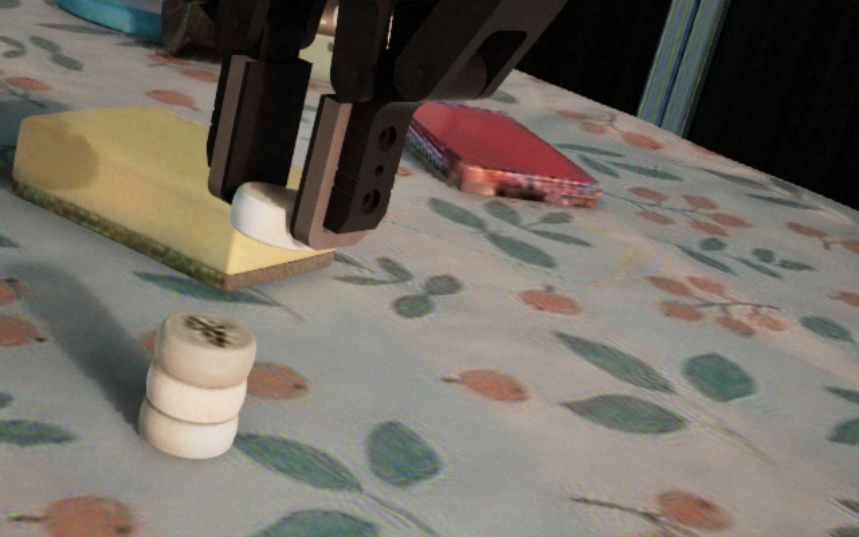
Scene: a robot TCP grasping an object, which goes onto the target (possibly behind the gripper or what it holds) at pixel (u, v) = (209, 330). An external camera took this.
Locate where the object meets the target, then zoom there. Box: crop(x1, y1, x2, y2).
crop(100, 140, 420, 460)
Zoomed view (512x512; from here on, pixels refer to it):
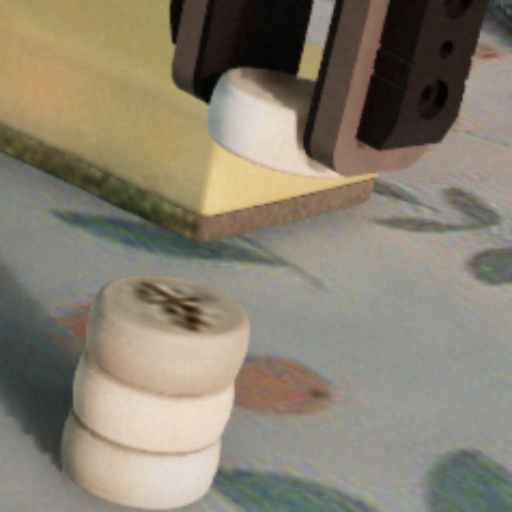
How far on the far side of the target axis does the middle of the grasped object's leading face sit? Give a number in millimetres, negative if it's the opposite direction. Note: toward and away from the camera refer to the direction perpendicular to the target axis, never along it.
12
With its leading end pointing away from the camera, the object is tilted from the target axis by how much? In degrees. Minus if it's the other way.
-3
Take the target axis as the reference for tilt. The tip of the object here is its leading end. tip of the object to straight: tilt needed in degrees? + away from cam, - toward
+3°
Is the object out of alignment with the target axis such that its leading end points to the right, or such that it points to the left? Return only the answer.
left
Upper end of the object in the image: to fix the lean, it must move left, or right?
left
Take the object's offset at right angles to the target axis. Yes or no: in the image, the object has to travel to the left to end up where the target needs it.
Yes
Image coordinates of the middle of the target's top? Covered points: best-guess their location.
(174, 304)
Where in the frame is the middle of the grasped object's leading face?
(279, 152)
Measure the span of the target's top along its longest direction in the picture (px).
154
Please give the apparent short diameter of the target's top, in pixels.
61
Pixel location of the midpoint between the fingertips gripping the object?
(304, 85)
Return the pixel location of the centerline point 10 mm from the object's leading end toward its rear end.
(296, 93)
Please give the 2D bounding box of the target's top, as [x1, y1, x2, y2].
[97, 271, 249, 339]
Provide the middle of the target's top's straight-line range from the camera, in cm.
34.1 cm
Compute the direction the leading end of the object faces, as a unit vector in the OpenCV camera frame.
[-0.30, 0.92, 0.26]
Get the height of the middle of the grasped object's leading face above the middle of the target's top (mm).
24
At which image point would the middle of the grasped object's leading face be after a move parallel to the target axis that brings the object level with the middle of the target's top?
(247, 290)
